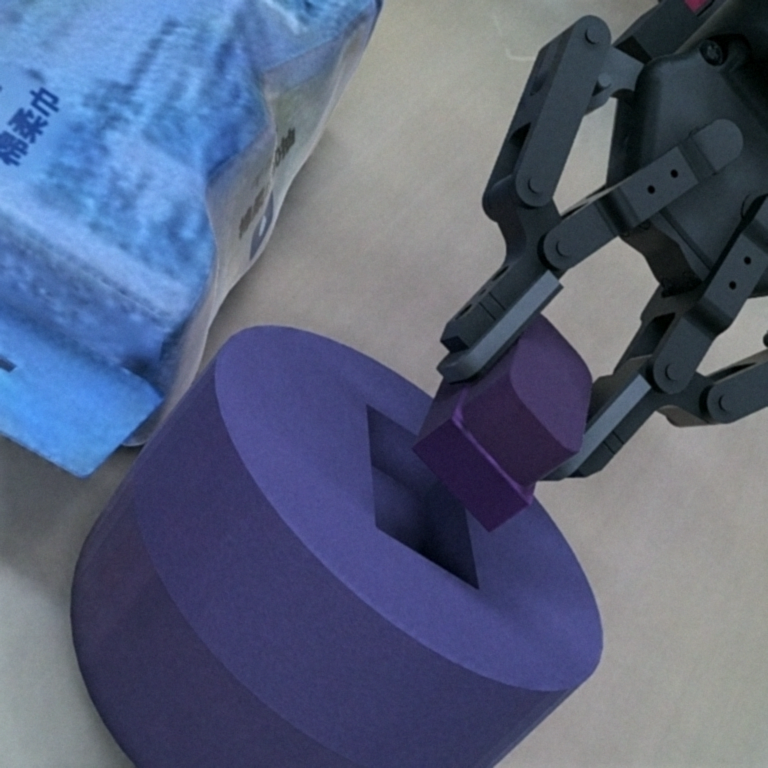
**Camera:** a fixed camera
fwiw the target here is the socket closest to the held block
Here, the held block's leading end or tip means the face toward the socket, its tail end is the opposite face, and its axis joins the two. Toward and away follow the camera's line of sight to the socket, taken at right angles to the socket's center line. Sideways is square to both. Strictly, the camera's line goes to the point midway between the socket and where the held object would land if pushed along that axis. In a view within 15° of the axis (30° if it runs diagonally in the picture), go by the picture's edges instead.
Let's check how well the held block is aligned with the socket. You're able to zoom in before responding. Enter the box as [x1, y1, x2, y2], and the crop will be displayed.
[290, 318, 740, 768]
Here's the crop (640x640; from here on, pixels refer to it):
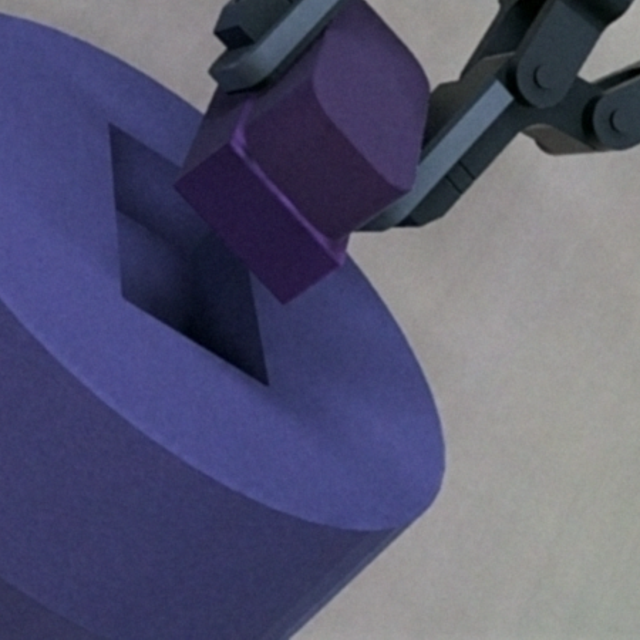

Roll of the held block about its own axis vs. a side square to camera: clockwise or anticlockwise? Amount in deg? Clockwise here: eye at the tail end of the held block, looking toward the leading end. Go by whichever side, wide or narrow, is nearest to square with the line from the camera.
Anticlockwise, 15°

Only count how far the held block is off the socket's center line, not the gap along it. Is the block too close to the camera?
Yes.

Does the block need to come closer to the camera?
No.

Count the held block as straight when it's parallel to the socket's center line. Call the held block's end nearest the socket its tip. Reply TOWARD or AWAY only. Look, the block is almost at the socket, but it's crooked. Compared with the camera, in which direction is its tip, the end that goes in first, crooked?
AWAY

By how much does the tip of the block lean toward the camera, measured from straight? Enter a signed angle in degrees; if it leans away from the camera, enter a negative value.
-4°

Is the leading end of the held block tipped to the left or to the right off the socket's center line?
Left

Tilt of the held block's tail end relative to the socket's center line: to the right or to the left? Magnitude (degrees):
Right, 10°

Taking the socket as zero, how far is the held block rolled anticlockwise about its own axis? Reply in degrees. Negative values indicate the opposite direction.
-14

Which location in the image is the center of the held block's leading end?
(253, 174)

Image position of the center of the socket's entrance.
(184, 246)

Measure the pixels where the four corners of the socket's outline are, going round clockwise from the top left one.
(108, 120), (236, 203), (269, 388), (120, 298)

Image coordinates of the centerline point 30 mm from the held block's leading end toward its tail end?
(368, 89)

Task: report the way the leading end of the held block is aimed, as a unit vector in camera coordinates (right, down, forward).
[-0.71, 0.57, 0.42]

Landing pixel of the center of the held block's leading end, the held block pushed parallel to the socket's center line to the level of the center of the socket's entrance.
(181, 253)
